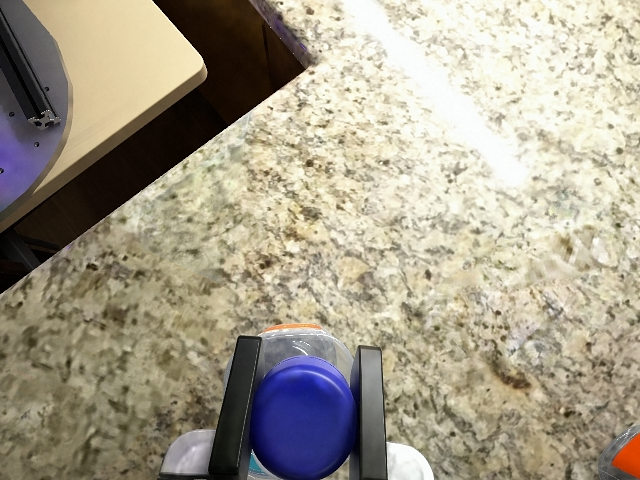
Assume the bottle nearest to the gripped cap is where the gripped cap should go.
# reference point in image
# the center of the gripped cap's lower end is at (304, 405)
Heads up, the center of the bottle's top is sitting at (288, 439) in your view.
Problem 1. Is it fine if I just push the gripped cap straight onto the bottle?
No. Move the gripped cap 5 mm left and 12 mm down in the image. Then guide it straight on.
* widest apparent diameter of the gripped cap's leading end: 103 px
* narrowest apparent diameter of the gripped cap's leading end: 97 px
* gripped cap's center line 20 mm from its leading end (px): (302, 423)
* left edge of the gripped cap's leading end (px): (255, 405)
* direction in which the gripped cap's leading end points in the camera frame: [-0.02, 0.17, 0.99]
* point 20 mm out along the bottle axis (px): (286, 462)
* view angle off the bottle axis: 17.1 degrees
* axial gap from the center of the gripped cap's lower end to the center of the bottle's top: 7 mm
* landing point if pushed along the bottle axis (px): (303, 400)
